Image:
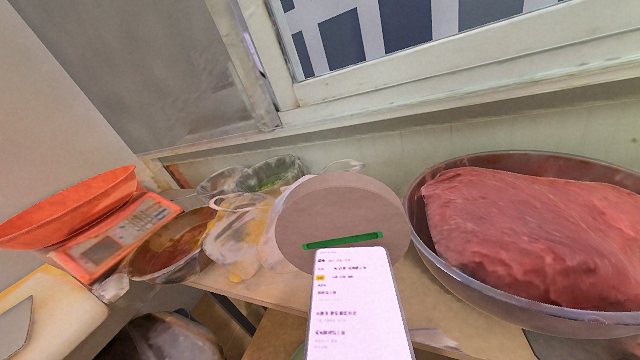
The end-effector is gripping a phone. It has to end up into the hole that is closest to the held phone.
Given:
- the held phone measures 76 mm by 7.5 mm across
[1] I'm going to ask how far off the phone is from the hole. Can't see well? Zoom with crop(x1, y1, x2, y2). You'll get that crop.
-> crop(240, 160, 440, 360)
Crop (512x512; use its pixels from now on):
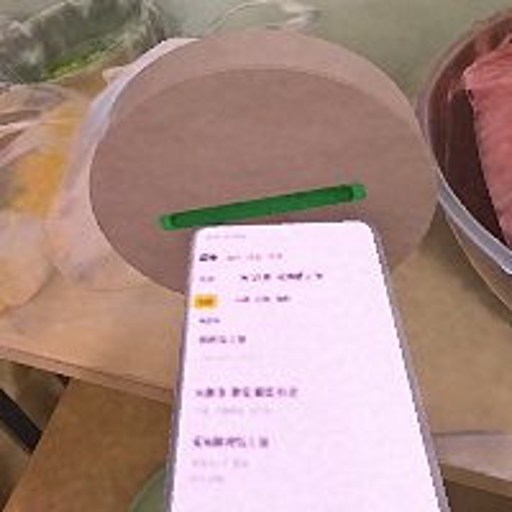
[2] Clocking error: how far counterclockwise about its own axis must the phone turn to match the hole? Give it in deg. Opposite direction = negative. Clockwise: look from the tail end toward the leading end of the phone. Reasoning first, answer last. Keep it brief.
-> Across its leading end, its midline runs from (200, 228) to (366, 222)
Matched to the hole, that would run from (203, 238) to (365, 212)
So it's rolled about 10° clockwise
So: 10
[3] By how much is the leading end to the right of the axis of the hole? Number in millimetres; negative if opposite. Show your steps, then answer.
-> Leading end at (282, 225), hole at (258, 207)
Gap along the axis ≈ 2.5 mm
Pushed straight in, it lands at (281, 220)
Its miss has a component of 22.6 px right
Scale that way ≈ 2.39 px/mm
Offset = 22.6 / 2.39 = 9.5 mm
So: 9.5
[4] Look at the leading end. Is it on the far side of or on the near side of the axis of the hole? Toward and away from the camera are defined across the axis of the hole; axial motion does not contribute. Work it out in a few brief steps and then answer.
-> Leading end at (282, 225), hole at (258, 207)
Gap along the axis ≈ 2.5 mm
Pushed straight in, it lands at (281, 220)
Its miss has a component of 13.4 px to the far side
Scale that way ≈ 1.64 px/mm
Offset = 13.4 / 1.64 = 8.2 mm
So: Far side
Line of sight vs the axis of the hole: 48°
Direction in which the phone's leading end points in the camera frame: [0.06, -0.52, 0.85]
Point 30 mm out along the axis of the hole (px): (260, 269)
